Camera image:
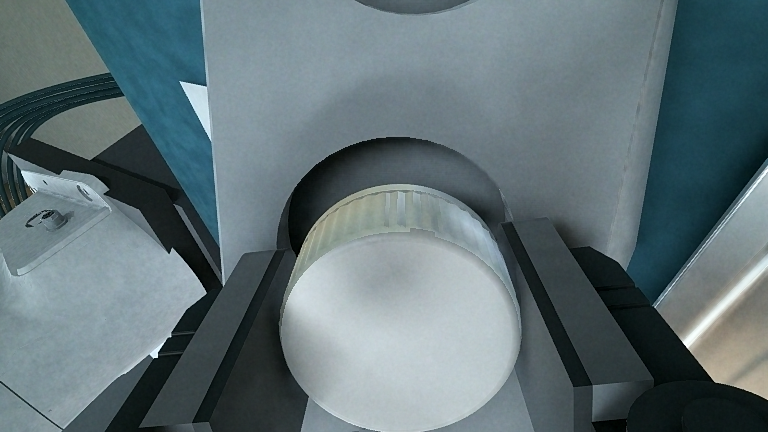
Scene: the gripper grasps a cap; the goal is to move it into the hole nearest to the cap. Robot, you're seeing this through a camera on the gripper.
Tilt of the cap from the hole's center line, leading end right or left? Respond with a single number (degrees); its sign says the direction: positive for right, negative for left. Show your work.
Leading end at [399, 281]
10 mm back along its center line: [399, 316]
If it were straight, that would be at [400, 316]
The difference has a component of 0.6 px left
At about 7.12 px/mm, that's 0.6 / 7.12 = 0.1 mm
Its rear end leans asin(0.1 / 10) = 1° that way, so its leading end points right
So: 1
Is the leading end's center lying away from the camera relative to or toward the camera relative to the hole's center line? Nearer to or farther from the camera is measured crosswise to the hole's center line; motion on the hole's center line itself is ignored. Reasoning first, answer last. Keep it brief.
Leading end at [399, 281], hole at [396, 254]
Gap along the axis ≈ 2.8 mm
Pushed straight in, it lands at [399, 273]
Its miss has a component of 18.2 px away from the camera
Scale that way ≈ 5.52 px/mm
Offset = 18.2 / 5.52 = 3.3 mm
So: away
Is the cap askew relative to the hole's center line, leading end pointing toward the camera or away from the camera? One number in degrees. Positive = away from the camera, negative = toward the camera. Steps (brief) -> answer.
Leading end at [399, 281]
10 mm back along its center line: [399, 316]
If it were straight, that would be at [400, 316]
The difference has a component of 0.1 px toward the camera
At about 6.1 px/mm, that's 0.1 / 6.1 = 0.0 mm
Its rear end leans asin(0.0 / 10) = 0° that way
So: 0
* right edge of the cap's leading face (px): [503, 281]
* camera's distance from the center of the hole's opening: 8.5 cm
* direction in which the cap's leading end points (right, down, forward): [0.03, -0.37, 0.93]
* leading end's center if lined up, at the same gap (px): [396, 262]
